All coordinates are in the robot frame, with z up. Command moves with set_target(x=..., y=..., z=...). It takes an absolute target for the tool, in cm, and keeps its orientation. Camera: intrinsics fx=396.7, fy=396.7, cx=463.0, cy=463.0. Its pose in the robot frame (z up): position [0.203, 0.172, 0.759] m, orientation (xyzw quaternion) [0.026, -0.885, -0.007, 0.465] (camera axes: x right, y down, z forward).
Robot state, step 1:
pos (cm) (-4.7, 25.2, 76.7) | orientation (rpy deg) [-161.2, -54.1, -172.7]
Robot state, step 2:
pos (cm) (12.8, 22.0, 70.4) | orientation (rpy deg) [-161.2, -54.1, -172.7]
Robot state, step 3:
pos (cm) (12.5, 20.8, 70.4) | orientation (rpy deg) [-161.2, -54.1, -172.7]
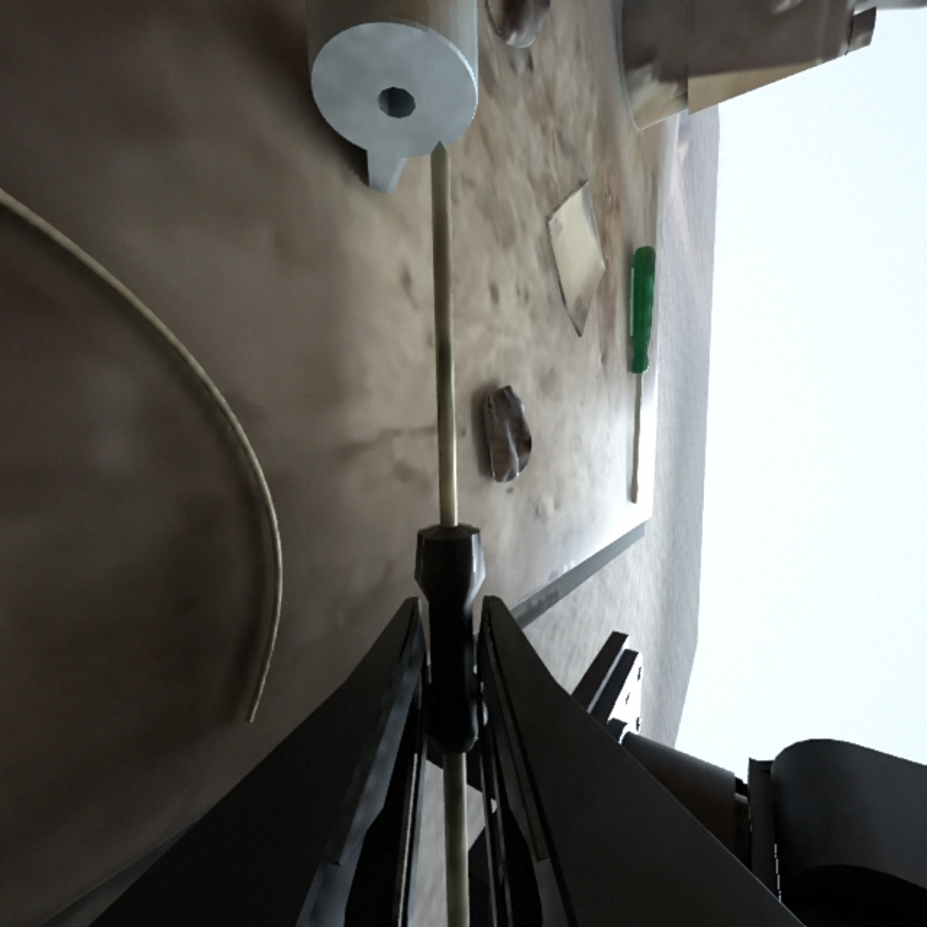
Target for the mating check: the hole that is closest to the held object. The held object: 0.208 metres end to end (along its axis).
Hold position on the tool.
set_target(x=12.5, y=20.8, z=70.4)
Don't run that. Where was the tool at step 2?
(12.8, 22.0, 70.4)
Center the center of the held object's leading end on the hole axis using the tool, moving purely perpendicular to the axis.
set_target(x=13.1, y=20.9, z=69.9)
